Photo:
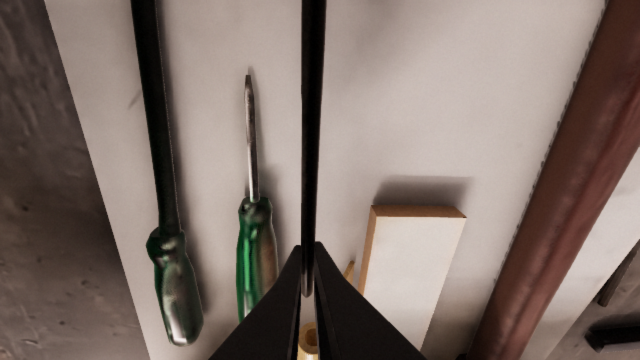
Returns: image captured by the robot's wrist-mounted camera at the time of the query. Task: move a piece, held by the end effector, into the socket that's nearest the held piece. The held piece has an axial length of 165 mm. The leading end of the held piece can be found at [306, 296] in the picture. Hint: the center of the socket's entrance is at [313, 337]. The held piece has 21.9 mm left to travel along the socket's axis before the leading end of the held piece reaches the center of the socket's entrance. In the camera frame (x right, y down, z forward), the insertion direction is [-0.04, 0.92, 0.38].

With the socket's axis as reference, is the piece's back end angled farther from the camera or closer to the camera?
Closer

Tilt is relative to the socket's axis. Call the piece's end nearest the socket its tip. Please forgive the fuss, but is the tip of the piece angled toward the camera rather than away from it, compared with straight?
No

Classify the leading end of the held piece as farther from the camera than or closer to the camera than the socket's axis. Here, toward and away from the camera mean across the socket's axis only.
Farther
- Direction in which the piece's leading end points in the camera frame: [-0.04, 0.87, 0.48]
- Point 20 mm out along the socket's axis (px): [314, 310]
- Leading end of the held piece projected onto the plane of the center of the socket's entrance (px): [306, 324]
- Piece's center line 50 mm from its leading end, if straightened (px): [308, 215]
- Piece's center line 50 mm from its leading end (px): [308, 222]

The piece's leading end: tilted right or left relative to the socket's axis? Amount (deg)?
0 degrees
